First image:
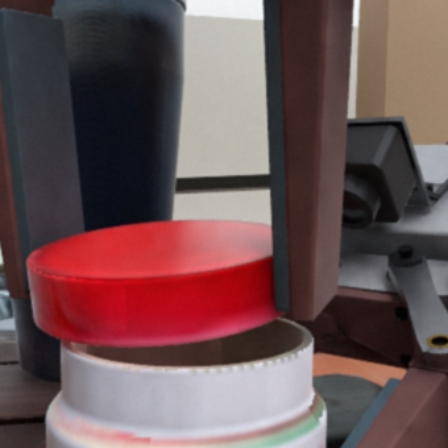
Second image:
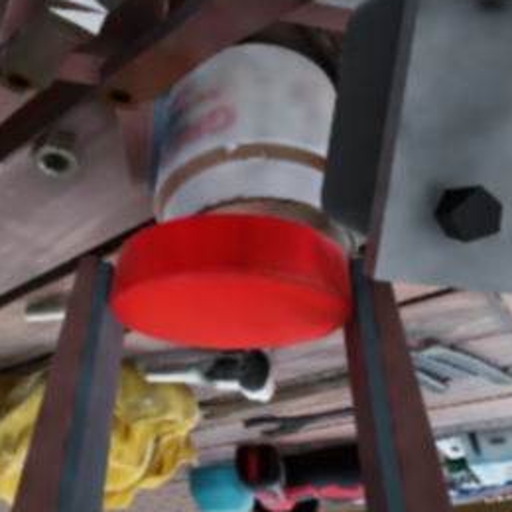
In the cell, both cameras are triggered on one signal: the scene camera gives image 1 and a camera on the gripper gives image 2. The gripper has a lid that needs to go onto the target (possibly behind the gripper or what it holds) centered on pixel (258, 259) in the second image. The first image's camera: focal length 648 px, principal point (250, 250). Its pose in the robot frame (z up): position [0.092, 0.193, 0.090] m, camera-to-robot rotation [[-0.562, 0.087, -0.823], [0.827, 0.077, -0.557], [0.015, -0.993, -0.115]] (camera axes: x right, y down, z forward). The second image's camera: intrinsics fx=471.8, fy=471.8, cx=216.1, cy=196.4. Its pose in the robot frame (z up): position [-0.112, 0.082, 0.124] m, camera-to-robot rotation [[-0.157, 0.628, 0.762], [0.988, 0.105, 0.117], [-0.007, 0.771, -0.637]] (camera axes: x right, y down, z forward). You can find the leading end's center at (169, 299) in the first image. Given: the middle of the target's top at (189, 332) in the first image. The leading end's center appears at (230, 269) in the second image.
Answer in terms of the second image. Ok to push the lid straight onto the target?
Not yet. Swing the lid's tail end 7° towards the camera, pivoting on its leading end. Move the lid 7.1 mm right and 4.7 mm away from the camera. Then guide it straight on.
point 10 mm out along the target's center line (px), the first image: (189, 284)
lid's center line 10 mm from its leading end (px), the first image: (165, 254)
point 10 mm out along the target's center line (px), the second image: (260, 293)
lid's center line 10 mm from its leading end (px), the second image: (230, 308)
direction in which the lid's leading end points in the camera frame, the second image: [0.02, -0.85, 0.53]
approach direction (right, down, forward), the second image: [0.01, -0.77, 0.64]
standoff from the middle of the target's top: 5.5 mm
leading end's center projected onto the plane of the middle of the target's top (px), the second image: (230, 250)
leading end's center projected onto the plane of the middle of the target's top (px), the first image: (169, 324)

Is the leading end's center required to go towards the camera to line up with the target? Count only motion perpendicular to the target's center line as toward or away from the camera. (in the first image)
yes
